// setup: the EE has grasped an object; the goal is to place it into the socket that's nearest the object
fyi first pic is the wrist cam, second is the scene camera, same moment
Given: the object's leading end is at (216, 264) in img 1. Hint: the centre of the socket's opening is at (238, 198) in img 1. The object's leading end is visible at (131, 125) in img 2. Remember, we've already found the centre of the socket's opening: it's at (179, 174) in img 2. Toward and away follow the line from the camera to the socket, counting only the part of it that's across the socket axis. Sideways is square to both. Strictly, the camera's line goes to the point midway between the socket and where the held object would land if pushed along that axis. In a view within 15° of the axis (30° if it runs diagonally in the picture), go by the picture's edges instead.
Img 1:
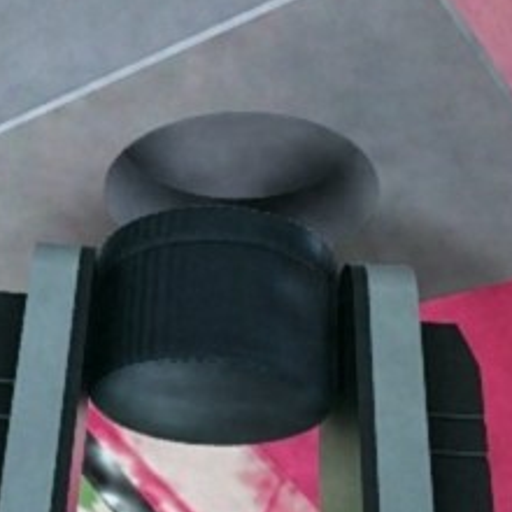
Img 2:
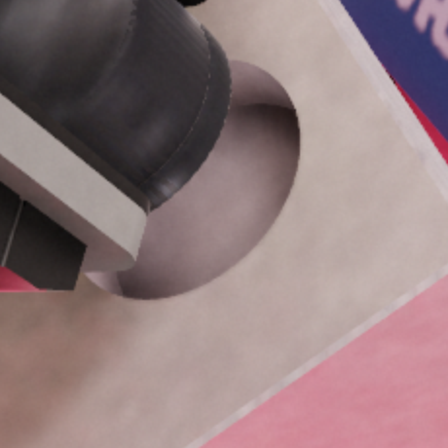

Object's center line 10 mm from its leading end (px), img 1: (212, 342)
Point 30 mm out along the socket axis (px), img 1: (233, 430)
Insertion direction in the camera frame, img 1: [0.10, -0.88, 0.46]
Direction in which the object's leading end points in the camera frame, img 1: [0.10, -0.90, 0.42]
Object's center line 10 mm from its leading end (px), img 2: (79, 81)
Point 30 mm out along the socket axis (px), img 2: (30, 38)
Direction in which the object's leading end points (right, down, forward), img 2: [0.48, 0.51, 0.71]
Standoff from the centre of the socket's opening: 8 mm
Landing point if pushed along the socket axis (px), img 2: (167, 158)
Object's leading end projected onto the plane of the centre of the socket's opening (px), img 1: (217, 207)
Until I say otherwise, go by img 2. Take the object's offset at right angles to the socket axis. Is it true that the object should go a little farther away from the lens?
No
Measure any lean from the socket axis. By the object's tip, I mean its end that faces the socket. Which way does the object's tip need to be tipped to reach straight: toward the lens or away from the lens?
Away from the lens, by 3°.
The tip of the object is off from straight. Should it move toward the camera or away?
away
